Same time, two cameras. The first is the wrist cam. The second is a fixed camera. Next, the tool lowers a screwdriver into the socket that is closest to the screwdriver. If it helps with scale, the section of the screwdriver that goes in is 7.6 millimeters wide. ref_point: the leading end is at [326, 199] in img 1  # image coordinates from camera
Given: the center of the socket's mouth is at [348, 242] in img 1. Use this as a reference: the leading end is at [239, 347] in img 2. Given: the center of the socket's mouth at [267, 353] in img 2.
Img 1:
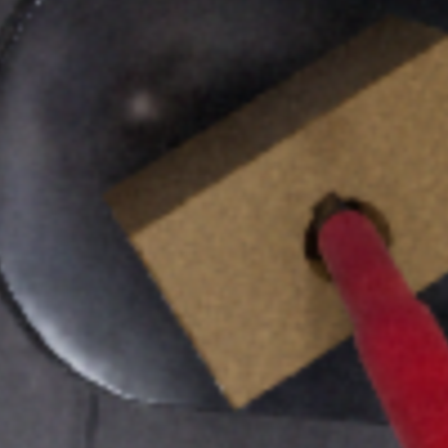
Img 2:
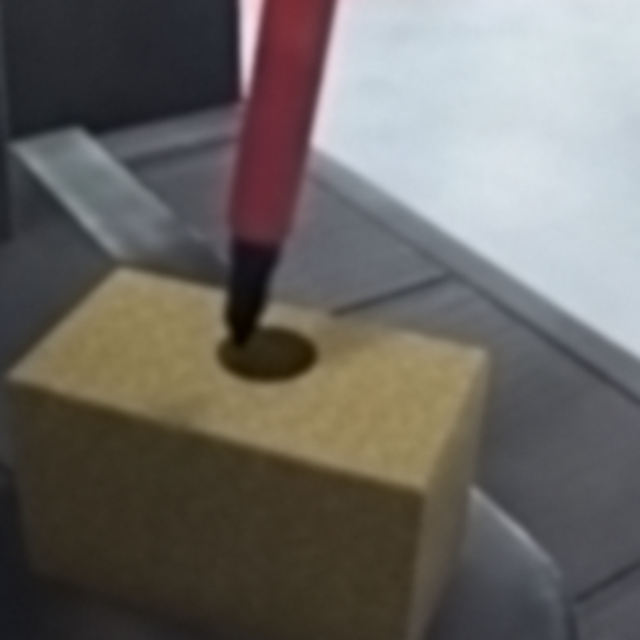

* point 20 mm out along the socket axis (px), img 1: [386, 274]
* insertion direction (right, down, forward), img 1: [-0.19, -0.05, 0.98]
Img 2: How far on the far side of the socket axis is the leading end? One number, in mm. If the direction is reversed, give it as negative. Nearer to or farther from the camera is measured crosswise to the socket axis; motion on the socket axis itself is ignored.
-8.2
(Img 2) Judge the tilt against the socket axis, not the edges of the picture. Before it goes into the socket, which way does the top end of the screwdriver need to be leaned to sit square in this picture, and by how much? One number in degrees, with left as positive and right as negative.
9°
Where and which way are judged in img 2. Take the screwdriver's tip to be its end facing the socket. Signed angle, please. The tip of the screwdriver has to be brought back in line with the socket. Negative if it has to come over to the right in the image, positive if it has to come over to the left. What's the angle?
-9°
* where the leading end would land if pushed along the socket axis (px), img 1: [315, 191]
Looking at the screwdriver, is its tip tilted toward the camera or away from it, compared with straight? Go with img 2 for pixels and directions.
toward
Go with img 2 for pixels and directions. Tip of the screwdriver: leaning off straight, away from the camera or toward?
Toward
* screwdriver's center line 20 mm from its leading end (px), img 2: [268, 188]
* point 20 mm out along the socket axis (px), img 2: [268, 206]
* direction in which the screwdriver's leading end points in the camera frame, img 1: [-0.12, -0.19, 0.97]
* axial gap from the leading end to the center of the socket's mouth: 6.3 mm
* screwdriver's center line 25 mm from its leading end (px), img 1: [358, 265]
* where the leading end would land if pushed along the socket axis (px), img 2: [239, 392]
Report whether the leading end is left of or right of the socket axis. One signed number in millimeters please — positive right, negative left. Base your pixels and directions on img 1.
-4.7
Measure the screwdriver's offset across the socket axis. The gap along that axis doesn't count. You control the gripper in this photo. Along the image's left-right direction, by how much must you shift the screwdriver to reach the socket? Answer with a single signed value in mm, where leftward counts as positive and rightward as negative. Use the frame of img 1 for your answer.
-4.7 mm
